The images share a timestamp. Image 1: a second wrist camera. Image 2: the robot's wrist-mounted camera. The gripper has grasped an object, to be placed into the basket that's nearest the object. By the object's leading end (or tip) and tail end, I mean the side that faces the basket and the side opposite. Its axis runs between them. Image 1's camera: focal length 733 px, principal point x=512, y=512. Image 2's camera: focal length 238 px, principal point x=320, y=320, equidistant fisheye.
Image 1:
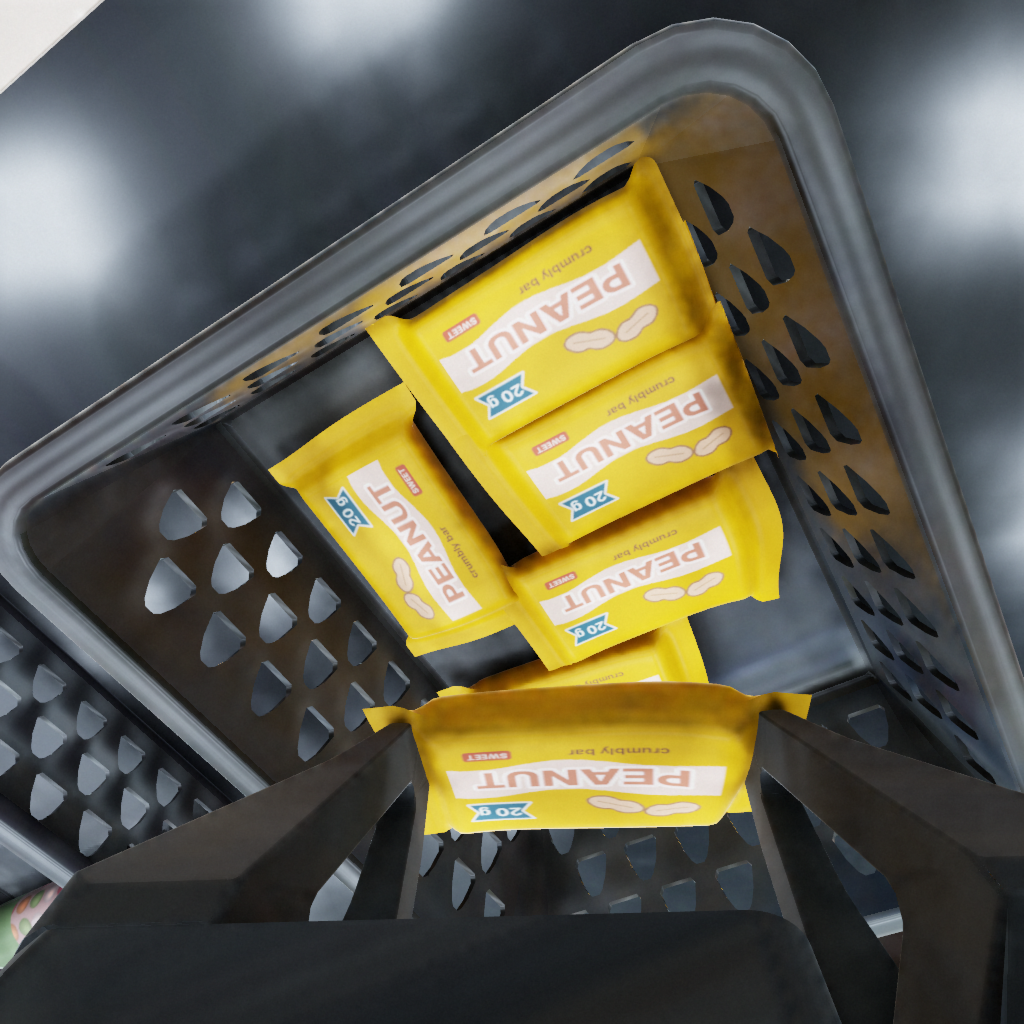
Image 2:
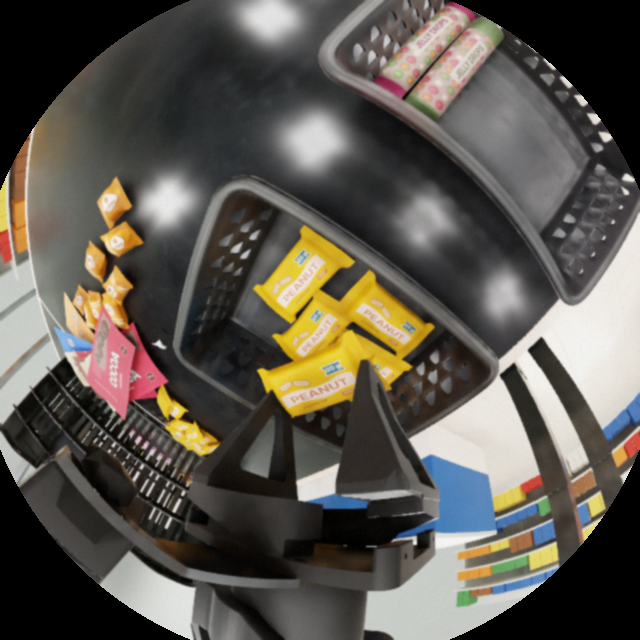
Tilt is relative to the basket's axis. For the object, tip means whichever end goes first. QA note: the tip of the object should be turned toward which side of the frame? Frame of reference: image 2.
Left

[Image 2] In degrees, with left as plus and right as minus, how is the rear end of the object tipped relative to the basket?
+4.4°

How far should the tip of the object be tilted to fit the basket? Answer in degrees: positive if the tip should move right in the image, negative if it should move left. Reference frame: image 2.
-4.4°

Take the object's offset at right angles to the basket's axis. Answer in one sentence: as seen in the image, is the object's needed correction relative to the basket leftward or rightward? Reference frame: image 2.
Its needed correction is leftward.

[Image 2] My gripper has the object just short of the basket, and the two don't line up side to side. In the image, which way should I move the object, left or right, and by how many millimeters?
Left, 1.9 mm

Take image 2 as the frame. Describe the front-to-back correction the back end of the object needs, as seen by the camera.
Leaning away from the camera

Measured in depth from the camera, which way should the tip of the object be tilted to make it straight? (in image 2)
Toward the camera

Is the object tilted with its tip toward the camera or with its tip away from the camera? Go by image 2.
It's tilted 6.5° with its tip away from the camera.
